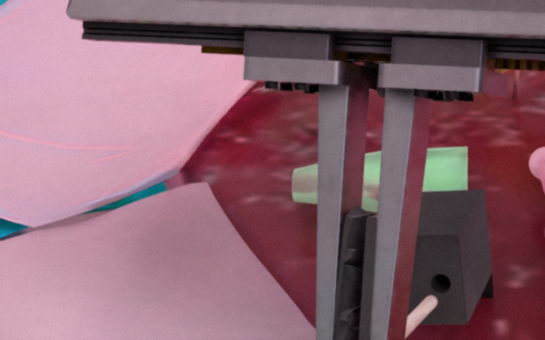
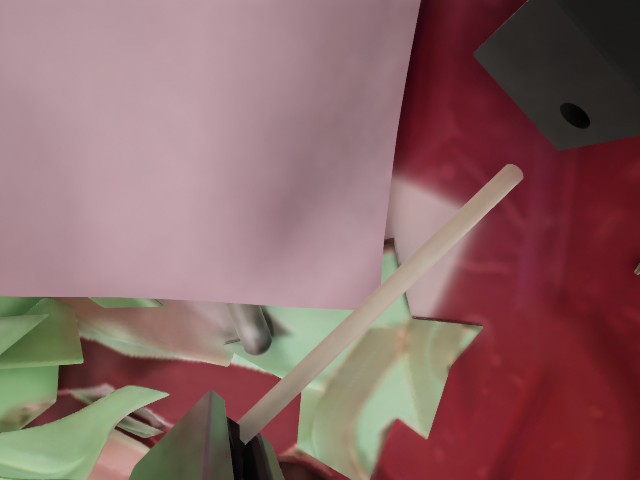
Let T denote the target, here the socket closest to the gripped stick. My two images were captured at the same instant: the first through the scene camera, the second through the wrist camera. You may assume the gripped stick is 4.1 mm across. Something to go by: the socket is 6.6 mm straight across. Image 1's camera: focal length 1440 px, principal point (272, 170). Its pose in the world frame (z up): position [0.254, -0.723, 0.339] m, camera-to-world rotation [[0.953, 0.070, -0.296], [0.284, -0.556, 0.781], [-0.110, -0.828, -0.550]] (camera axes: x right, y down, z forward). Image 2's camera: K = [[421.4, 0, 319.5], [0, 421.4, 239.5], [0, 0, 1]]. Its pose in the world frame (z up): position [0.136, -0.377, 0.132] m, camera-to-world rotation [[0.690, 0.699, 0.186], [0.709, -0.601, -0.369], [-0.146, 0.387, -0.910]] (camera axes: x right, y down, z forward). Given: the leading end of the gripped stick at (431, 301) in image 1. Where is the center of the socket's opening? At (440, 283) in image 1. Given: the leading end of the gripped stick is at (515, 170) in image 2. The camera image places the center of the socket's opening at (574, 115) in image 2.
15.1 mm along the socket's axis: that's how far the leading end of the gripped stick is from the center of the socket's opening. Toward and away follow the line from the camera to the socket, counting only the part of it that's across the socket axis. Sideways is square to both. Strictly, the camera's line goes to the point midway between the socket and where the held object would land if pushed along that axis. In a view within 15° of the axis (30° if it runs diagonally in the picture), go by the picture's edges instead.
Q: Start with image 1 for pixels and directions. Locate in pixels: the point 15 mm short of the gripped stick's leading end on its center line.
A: (420, 312)
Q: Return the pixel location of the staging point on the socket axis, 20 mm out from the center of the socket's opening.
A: (428, 305)
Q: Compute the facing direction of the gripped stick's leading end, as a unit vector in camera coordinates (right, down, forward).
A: [0.34, -0.16, 0.93]
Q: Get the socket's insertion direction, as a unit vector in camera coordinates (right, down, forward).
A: [0.30, -0.28, 0.91]
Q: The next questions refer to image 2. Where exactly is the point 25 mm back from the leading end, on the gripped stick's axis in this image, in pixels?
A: (425, 256)
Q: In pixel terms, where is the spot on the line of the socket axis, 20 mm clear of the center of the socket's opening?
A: (497, 187)
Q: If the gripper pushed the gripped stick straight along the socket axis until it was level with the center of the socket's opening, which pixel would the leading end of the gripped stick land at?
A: (574, 116)
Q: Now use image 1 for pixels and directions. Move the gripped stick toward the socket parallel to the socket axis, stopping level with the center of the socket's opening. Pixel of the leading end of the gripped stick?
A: (441, 284)
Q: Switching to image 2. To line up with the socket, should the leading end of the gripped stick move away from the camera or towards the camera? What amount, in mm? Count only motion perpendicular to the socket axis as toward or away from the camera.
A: 0 mm
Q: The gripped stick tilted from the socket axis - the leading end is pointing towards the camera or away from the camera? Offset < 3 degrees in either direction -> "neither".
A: away
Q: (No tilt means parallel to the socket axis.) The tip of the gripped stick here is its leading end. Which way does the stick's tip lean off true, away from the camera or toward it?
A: Away
